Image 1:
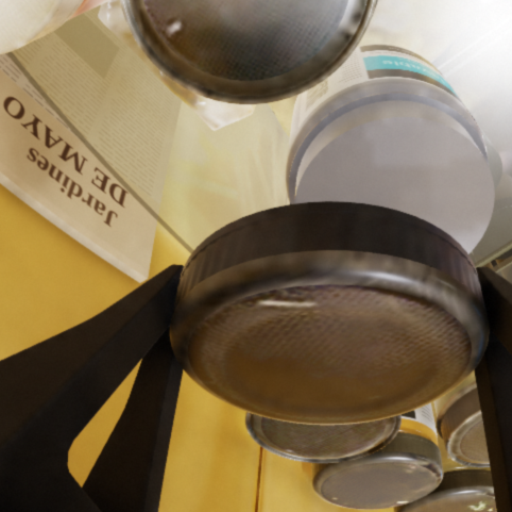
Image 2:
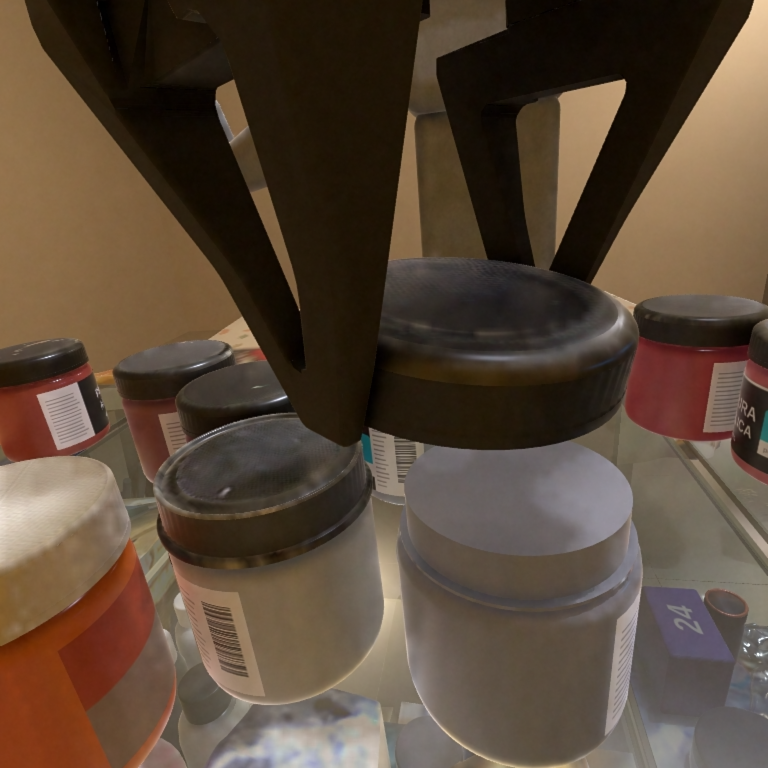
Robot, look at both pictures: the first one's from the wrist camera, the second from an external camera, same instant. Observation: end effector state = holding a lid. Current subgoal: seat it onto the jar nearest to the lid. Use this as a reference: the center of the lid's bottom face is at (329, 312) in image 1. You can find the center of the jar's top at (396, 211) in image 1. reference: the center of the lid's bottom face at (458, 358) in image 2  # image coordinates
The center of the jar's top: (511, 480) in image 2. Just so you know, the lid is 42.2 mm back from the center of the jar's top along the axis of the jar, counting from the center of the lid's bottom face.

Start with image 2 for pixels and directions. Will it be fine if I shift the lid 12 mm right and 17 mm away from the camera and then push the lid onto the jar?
No. Tilt the lid's tail end 8 deg left and 6 deg away from the camera, pivoting on its leading end. Then make that move, and slide it straight on.
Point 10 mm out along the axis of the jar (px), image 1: (401, 230)
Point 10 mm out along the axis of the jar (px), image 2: (511, 449)
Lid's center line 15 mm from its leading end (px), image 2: (465, 294)
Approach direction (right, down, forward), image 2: [0.09, 0.93, 0.36]
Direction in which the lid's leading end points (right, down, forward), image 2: [-0.02, 0.88, 0.48]
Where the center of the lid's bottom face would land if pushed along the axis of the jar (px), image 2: (464, 514)
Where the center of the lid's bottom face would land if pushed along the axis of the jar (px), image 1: (327, 212)
